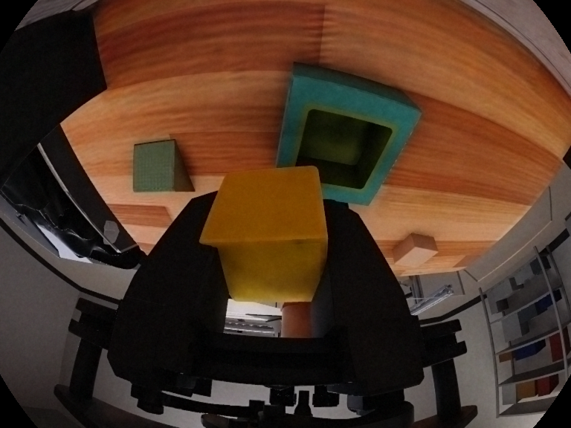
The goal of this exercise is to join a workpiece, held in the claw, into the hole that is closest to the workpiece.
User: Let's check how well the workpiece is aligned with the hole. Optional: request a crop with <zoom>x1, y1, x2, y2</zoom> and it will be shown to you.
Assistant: <zoom>150, 100, 460, 410</zoom>
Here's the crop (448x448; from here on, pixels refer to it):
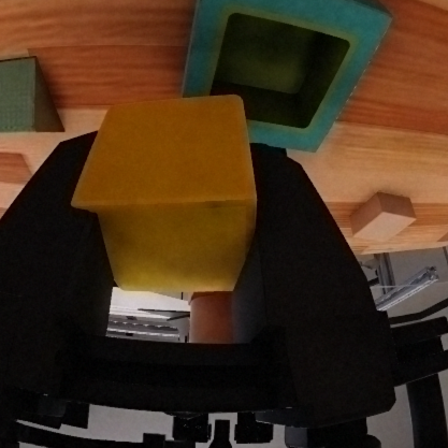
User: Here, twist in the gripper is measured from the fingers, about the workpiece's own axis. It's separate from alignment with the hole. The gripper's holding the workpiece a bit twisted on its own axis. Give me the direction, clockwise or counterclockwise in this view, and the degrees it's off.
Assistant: Counterclockwise, 11°
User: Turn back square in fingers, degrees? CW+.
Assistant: +11°
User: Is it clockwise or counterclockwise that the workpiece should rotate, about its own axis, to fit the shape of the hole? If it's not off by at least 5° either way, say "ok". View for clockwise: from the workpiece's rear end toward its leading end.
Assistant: Clockwise
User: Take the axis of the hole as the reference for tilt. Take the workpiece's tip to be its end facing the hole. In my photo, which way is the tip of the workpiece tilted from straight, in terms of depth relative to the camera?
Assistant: Away from the camera
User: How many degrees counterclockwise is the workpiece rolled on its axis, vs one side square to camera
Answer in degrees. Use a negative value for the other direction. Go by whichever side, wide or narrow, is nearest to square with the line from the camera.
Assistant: 12
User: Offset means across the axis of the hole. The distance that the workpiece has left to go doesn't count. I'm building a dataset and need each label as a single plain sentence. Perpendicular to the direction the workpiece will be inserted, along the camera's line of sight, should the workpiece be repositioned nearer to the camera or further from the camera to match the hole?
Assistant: It should be repositioned nearer to the camera.
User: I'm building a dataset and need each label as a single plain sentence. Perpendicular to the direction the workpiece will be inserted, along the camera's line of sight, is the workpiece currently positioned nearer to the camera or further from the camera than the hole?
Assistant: It is positioned further from the camera.
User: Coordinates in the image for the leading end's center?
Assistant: (181, 150)
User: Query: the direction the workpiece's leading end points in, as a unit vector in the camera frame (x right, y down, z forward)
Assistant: [0.03, -0.68, 0.73]
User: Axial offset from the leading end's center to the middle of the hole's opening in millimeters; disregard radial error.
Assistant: 22.7 mm
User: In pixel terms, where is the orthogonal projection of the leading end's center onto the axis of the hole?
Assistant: (288, 137)
